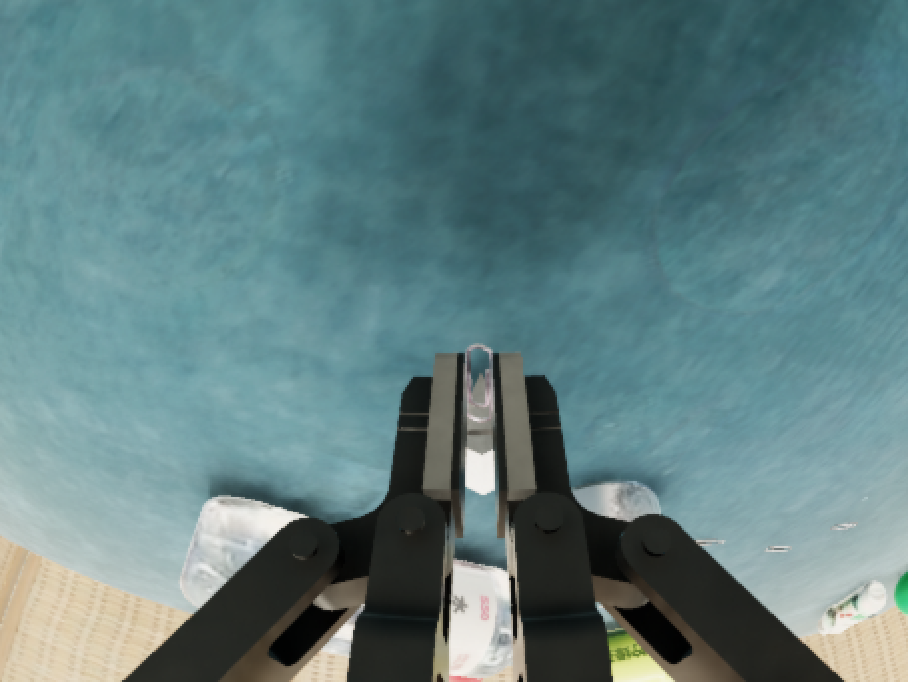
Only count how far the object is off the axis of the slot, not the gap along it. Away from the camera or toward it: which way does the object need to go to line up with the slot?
away

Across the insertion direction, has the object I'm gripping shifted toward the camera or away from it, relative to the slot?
It has shifted toward the camera.

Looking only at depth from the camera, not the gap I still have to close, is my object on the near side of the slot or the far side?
It's on the near side.

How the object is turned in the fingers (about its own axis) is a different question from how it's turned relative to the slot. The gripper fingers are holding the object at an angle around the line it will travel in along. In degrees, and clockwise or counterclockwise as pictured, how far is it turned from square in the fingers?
13 degrees, clockwise

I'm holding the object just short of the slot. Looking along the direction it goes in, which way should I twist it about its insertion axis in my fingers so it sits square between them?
Counterclockwise

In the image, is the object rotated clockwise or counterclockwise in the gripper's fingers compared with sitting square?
clockwise

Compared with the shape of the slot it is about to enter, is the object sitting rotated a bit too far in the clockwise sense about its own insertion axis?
Yes
